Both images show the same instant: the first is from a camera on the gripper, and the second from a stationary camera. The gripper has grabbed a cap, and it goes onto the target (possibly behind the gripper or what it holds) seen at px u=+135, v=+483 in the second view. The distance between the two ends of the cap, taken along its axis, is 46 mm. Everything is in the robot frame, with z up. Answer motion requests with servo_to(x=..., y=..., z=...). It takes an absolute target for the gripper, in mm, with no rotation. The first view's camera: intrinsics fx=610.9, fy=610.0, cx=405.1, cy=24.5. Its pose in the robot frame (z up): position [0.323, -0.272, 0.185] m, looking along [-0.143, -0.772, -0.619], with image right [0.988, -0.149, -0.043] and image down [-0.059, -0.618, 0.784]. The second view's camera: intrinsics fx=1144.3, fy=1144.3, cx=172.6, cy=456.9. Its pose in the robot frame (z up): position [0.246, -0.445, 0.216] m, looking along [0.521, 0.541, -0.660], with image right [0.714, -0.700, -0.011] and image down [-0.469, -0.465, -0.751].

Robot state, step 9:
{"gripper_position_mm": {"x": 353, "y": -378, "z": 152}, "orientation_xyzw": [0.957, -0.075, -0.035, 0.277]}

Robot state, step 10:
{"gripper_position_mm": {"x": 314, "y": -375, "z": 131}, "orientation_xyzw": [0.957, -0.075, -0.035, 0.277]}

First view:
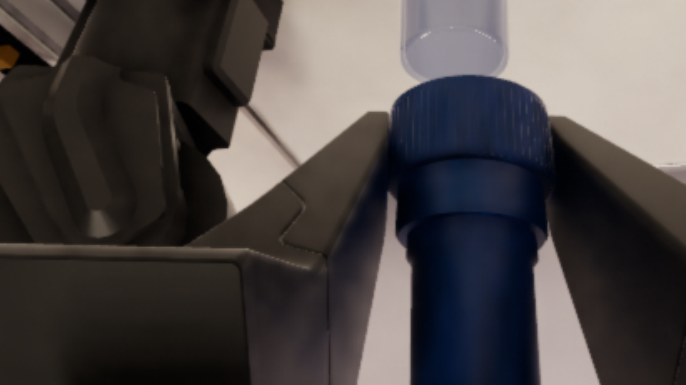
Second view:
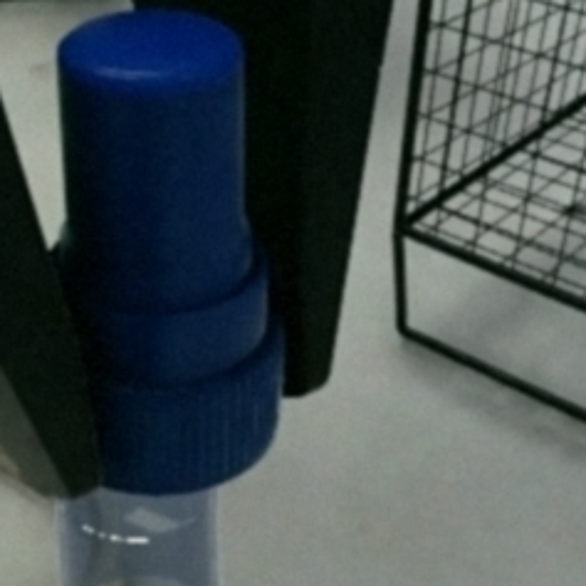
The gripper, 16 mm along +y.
servo_to(x=314, y=-359, z=131)
